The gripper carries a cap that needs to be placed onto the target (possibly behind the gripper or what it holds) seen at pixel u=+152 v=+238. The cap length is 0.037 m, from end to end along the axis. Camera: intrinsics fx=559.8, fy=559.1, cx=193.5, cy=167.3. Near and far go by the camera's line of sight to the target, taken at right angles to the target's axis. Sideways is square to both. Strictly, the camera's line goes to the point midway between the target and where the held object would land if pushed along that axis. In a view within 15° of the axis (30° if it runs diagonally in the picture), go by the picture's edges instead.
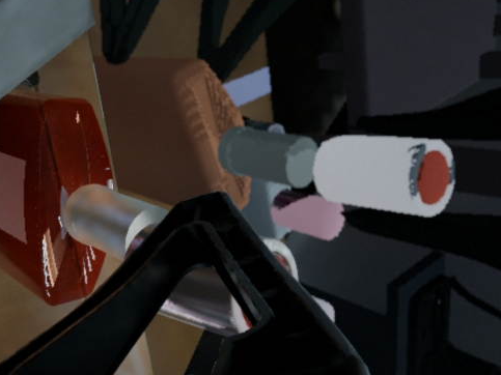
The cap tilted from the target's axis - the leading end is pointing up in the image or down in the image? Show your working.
Leading end at x=157, y=265
20 mm back along its center line: x=213, y=278
If it were straight, that would be at x=210, y=290
The difference has a component of 12.2 px up in the image
At about 4.36 px/mm, that's 12.2 / 4.36 = 2.8 mm
Its back end leans asin(2.8 / 20) = 8° that way, so its leading end points down in the image
=> down
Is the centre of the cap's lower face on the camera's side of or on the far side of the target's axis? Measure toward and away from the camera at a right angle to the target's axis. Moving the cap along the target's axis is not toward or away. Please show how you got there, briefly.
Leading end at x=157, y=265, target at x=152, y=238
Gap along the axis ≈ 9.1 mm
Pushed straight on, it lands at x=137, y=255
Its miss has a component of 6.8 px towards the camera
Scale that way ≈ 2.77 px/mm
Offset = 6.8 / 2.77 = 2.5 mm
=> camera's side
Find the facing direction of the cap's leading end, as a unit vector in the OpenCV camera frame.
[-0.69, -0.03, 0.72]
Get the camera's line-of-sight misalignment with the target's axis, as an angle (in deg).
41°
